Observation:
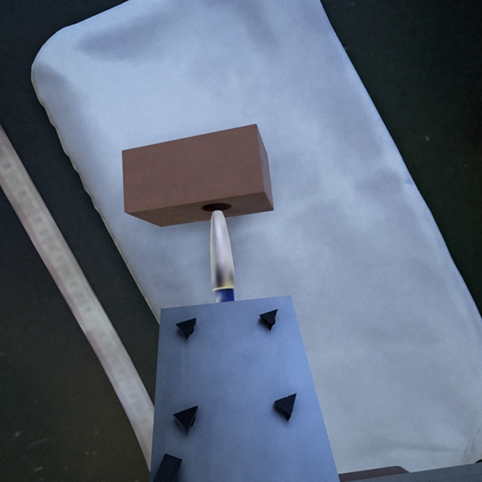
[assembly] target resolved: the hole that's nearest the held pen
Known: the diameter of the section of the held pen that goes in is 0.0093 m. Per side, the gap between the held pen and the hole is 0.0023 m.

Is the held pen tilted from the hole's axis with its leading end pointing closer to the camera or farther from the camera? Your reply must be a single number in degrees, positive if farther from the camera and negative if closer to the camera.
8
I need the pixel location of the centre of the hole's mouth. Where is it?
(216, 207)
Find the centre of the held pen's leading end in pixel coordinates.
(217, 211)
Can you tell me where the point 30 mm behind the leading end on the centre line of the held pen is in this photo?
(222, 276)
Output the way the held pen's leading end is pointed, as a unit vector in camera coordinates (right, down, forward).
[-0.10, -0.95, 0.29]
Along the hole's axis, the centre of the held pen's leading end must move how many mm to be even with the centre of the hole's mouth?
1.4 mm
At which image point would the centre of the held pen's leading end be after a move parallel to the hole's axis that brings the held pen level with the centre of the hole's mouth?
(216, 208)
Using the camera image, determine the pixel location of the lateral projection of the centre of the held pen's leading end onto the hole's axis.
(216, 210)
